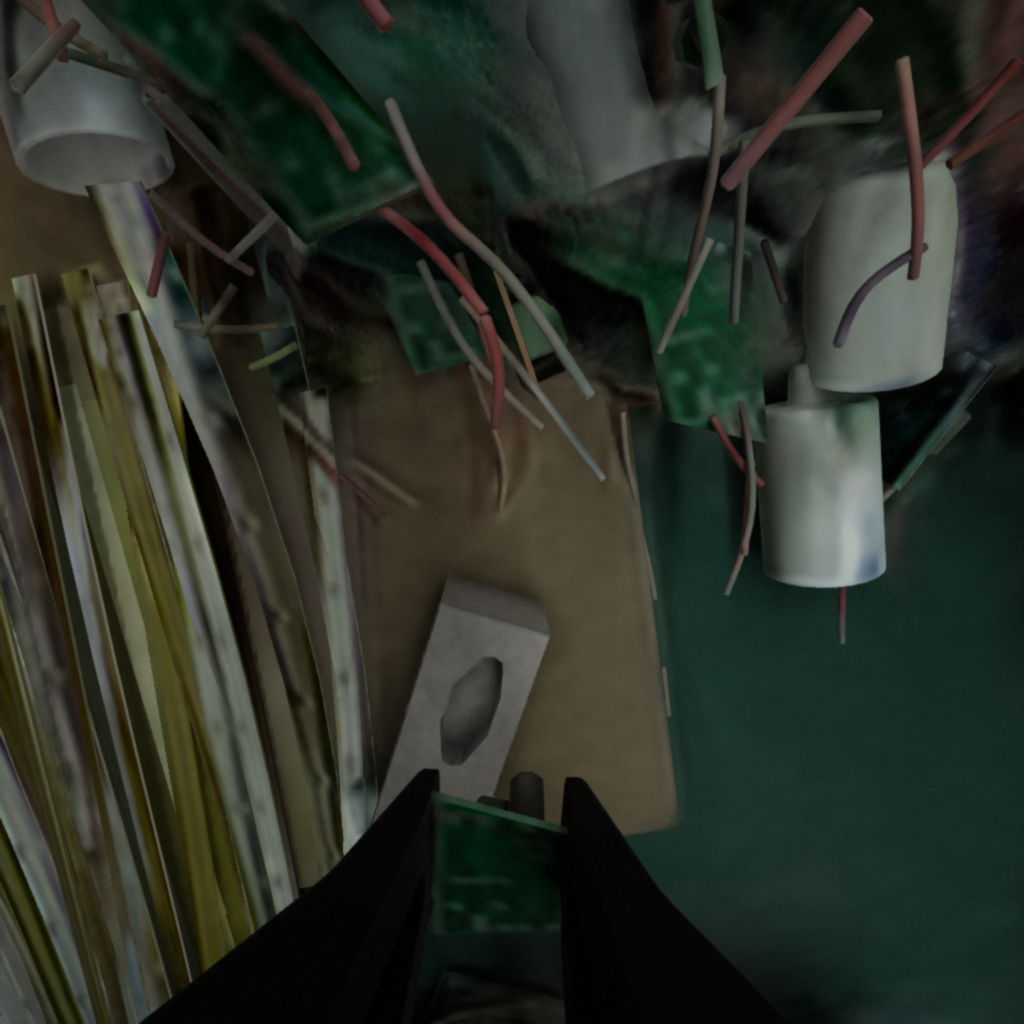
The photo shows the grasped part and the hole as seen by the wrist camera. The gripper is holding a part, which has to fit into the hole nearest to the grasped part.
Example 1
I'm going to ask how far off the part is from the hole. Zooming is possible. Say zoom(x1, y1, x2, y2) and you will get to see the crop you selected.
zoom(310, 550, 710, 950)
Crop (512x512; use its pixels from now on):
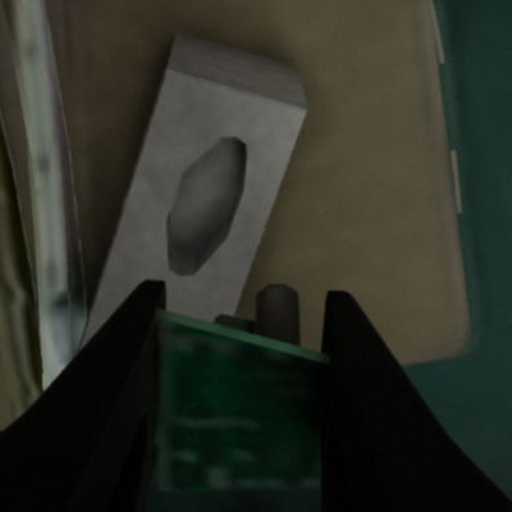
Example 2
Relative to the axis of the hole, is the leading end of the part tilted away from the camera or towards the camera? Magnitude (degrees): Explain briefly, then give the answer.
If it were straight, the part would be seen about 40° from end-on
It's seen about 58° from end-on
Its tail end leans 58 - 40 = 18° away from the camera, so its leading end points towards the camera
Answer: Towards, 18°
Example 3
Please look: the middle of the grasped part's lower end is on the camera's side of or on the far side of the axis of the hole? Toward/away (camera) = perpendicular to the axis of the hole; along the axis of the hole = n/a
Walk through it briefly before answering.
Leading end at (241, 341), hole at (204, 207)
Gap along the axis ≈ 38.4 mm
Pushed straight in, it lands at (243, 195)
Its miss has a component of 13.0 px towards the camera
Scale that way ≈ 4.79 px/mm
Offset = 13.0 / 4.79 = 2.7 mm
Answer: Camera's side
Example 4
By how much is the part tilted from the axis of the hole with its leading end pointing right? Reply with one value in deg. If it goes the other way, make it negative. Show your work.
Leading end at (241, 341)
10 mm back along its center line: (242, 414)
If it were straight, that would be at (241, 397)
The difference has a component of 2.5 px right
At about 7.81 px/mm, that's 2.5 / 7.81 = 0.3 mm
Its tail end leans asin(0.3 / 10) = 2° that way, so its leading end points left
Answer: -2
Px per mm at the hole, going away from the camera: 4.8
